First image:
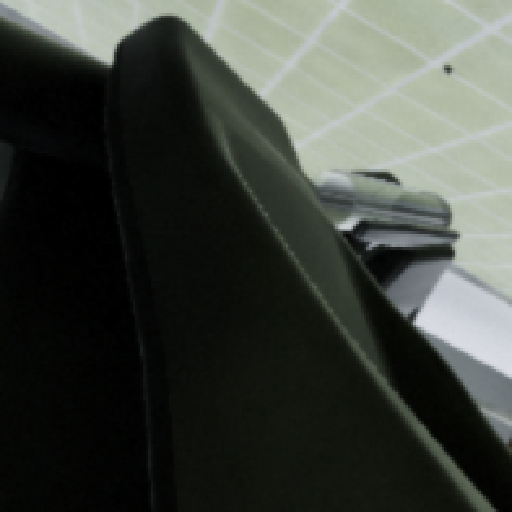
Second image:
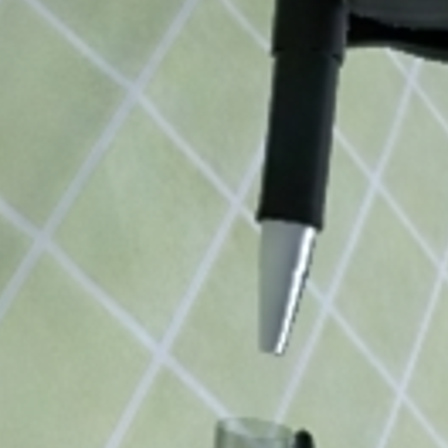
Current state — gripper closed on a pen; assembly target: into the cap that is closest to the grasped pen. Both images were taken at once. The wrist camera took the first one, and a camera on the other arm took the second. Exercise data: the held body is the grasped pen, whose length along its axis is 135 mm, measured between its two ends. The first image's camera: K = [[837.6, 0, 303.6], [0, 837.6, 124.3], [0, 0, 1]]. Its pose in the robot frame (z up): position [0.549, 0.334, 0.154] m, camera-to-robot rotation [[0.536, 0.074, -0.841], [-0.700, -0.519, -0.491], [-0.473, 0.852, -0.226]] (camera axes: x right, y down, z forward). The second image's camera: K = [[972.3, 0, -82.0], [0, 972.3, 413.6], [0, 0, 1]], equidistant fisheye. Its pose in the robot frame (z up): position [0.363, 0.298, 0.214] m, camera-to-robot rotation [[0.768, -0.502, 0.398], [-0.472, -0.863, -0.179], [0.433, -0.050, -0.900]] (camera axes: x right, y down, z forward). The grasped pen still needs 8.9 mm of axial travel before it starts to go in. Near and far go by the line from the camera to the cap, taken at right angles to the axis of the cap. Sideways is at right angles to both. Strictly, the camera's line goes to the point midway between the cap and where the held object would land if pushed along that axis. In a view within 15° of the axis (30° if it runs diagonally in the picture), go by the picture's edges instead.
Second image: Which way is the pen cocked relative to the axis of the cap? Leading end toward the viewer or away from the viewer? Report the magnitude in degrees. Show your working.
If it were straight, the pen would be seen about 81° from end-on
It's seen about 91° from end-on
Its rear end leans 91 - 81 = 10° away from the viewer, so its leading end points toward the viewer
Answer: 10 deg toward
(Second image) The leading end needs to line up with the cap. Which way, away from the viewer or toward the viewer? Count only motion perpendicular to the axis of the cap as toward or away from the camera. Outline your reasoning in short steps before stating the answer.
The second image: leading end at [270, 353], cap at [255, 427]
The first image: leading end at [311, 194], cap at [330, 198]
Let g be the gap along the axis, d the offset away from the second image's camera, and s the offset to the right in the second image
s ≈ 0.7 mm
In the second image it looks 9.0 mm out along the axis: 0.97 g + 0.24 d = 9.0
In the first image it looks 3.0 mm out along the axis: 0.49 g - 0.74 d - 0.45 s = 3.0
Solving: g = 8.9 mm, d = 1.4 mm
Answer: toward
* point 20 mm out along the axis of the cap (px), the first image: [262, 186]
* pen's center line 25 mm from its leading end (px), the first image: [244, 169]
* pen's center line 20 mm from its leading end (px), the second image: [293, 189]
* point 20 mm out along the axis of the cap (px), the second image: [274, 261]
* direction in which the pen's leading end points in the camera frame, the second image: [-0.15, 0.98, 0.10]
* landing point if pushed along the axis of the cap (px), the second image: [261, 425]
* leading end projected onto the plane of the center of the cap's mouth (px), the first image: [339, 199]
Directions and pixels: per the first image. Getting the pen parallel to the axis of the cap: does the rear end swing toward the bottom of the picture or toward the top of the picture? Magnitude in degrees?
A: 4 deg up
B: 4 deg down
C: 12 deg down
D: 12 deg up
B
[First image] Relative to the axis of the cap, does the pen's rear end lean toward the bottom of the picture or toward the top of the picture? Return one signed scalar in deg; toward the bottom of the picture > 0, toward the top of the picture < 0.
-4
